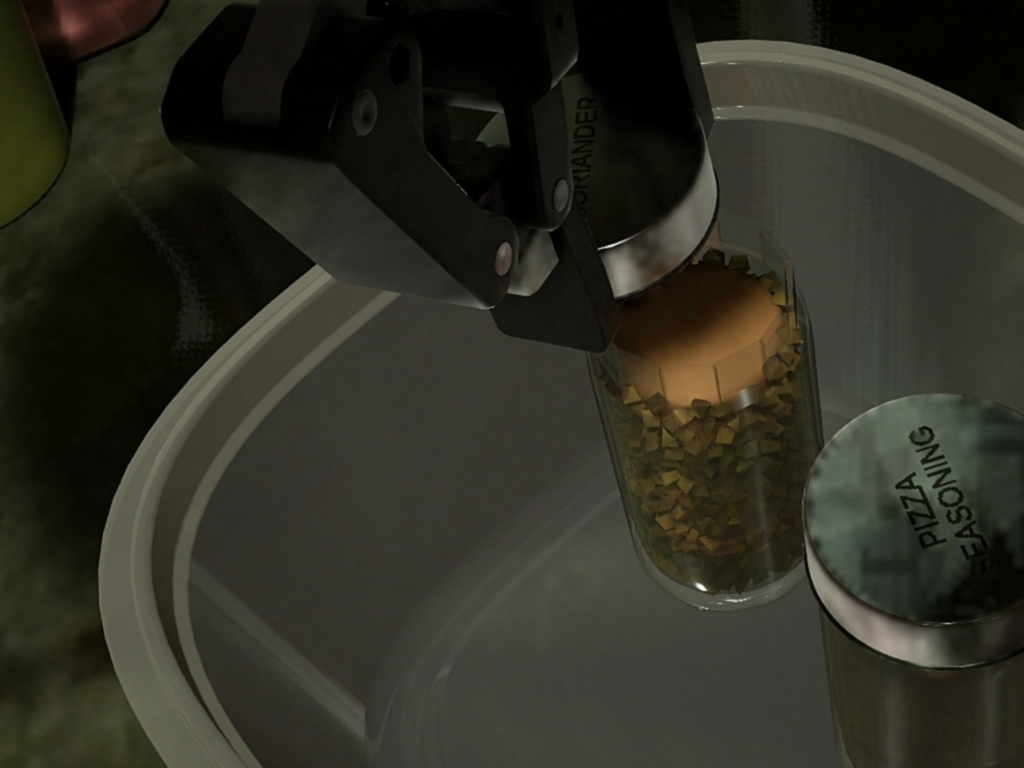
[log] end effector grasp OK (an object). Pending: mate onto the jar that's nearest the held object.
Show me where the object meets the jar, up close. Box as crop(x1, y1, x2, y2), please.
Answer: crop(310, 0, 870, 560)
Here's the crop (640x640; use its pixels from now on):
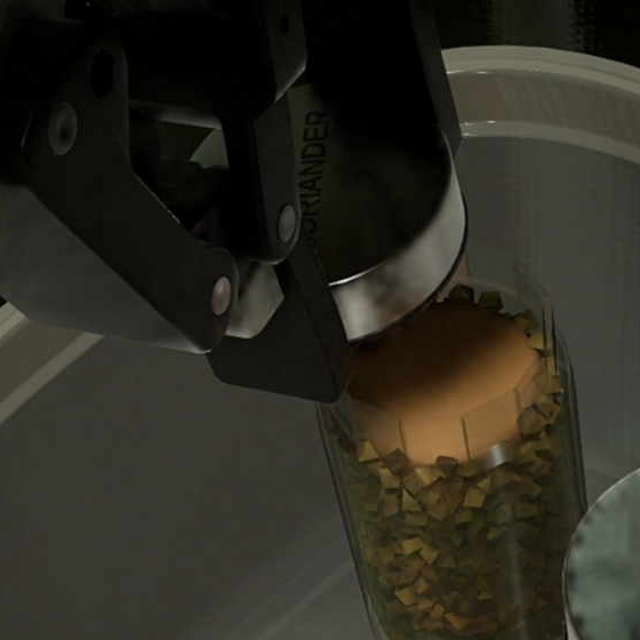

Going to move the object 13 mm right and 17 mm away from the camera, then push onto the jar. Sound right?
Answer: Not yet. That move goes the wrong way. Tilt the object's back end 3° right, pivoting on its leading end. Move the object 13 mm right and 17 mm toward the camera. Then guide it straight on.
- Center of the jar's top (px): (432, 327)
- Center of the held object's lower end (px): (329, 242)
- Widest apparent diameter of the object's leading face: 282 px
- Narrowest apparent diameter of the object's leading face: 206 px
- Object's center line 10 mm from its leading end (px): (316, 200)
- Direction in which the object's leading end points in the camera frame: [0.23, 0.59, 0.78]
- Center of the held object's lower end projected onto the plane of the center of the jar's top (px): (334, 261)
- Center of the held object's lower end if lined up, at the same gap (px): (429, 309)
